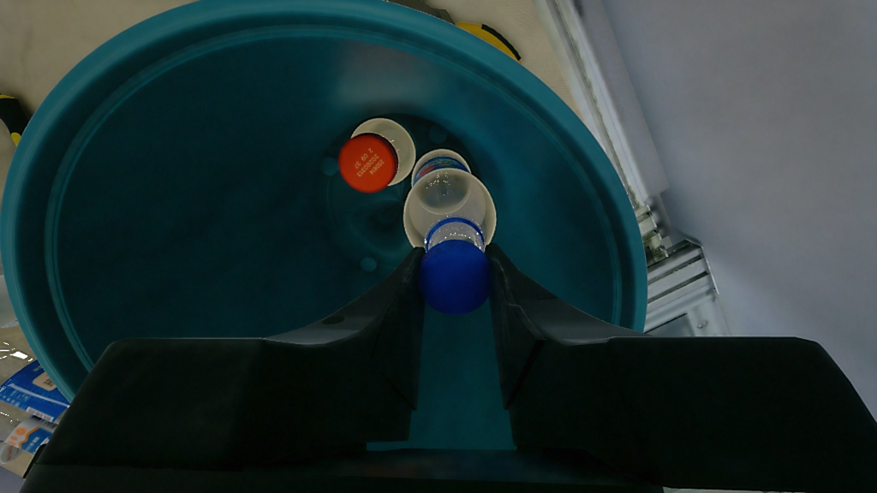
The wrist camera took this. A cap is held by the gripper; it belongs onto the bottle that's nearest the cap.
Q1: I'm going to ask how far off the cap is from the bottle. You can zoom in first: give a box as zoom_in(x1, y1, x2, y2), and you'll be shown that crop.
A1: zoom_in(410, 190, 520, 300)
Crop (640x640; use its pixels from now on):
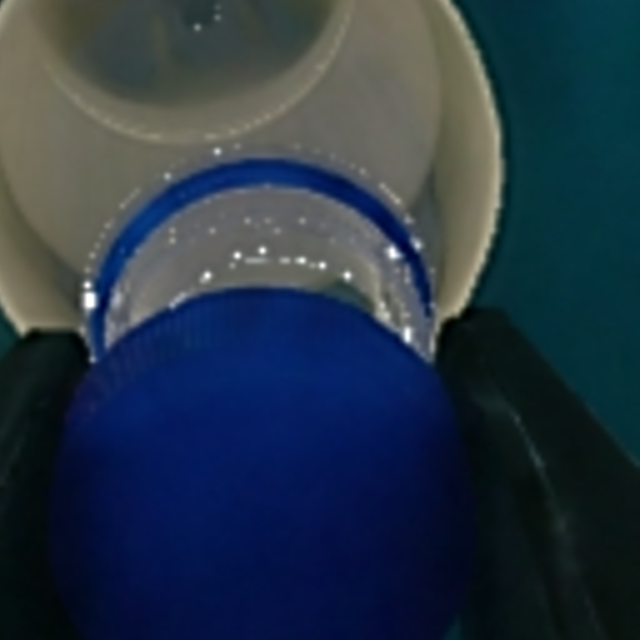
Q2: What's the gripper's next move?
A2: Swing the cap's back end 3.7° to the right, pivoting on its leading end. Shift the cap 2 mm to the right. Then slide it straight on.
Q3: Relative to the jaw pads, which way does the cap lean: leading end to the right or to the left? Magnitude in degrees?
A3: left, 1.4°
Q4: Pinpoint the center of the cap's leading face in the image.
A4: (260,472)
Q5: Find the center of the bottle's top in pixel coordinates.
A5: (274,385)
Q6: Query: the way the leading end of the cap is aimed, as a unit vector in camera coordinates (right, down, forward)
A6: [0.04, -0.37, 0.93]
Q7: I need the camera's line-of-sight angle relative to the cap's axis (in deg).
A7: 26.3°
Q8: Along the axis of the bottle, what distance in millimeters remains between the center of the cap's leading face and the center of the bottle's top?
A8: 15 mm
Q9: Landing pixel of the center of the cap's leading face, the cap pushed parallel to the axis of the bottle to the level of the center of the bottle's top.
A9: (246,392)
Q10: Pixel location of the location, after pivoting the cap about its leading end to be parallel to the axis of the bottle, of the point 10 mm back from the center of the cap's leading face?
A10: (271,537)
